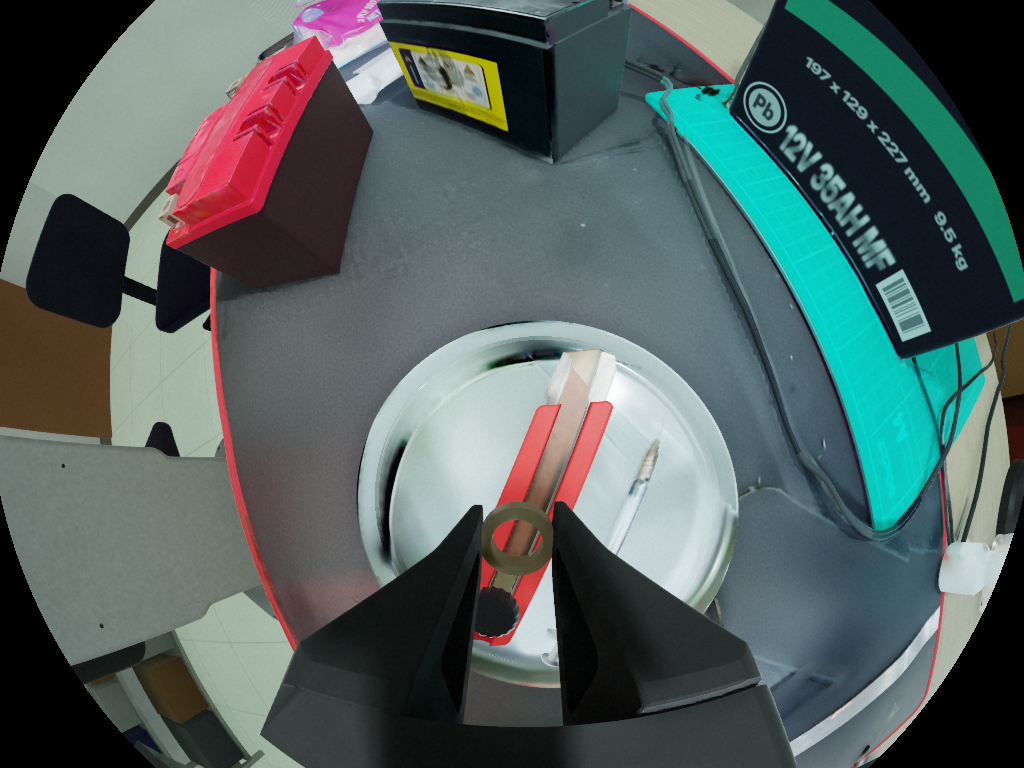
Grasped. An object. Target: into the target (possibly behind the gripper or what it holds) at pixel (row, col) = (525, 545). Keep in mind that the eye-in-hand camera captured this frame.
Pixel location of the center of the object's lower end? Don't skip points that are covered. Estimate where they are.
(517, 534)

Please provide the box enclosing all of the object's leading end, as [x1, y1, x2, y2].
[481, 501, 553, 565]

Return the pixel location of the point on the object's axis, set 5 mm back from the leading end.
(517, 540)

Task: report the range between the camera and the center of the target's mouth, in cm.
13.8 cm

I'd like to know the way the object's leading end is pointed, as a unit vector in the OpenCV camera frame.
[0.05, 0.01, 1.00]

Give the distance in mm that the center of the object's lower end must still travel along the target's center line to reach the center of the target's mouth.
Can't tell exactly from nearly end-on: roughly 5 to 20 mm. A side view would help.

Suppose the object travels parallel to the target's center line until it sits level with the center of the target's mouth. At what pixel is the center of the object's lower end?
(522, 522)

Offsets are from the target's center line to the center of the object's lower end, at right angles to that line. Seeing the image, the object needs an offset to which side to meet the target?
The right
